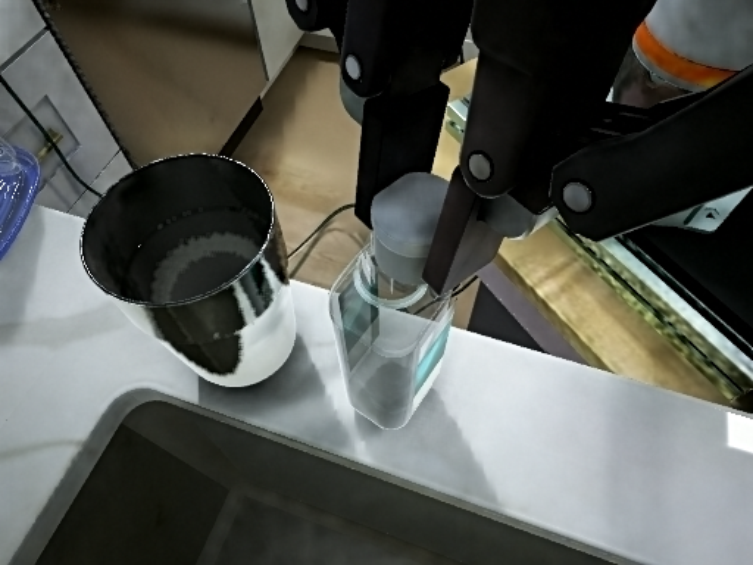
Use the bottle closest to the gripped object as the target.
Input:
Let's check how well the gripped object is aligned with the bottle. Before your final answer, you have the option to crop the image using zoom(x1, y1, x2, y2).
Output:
zoom(340, 170, 510, 340)
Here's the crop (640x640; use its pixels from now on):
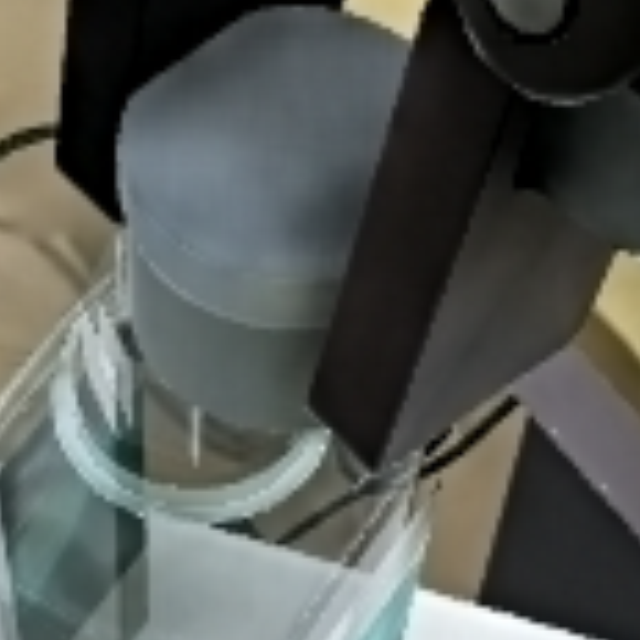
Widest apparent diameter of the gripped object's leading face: 312 px
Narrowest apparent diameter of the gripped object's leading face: 258 px
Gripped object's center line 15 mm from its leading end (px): (290, 172)

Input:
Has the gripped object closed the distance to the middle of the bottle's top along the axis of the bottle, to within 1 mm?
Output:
No
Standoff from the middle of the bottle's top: 6.2 mm
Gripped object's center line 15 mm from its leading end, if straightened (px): (293, 169)

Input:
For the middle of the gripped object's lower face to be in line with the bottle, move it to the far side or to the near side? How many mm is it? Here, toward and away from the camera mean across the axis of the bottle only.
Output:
Far side, 4.3 mm

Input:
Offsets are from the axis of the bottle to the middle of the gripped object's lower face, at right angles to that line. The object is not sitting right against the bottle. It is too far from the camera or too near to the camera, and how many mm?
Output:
Too near to the camera, by 4.3 mm.
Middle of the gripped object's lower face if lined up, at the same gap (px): (197, 249)
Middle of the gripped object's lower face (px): (282, 299)
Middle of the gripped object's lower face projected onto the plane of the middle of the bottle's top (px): (278, 346)
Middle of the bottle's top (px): (196, 296)
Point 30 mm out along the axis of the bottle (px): (201, 25)
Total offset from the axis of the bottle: 7.8 mm
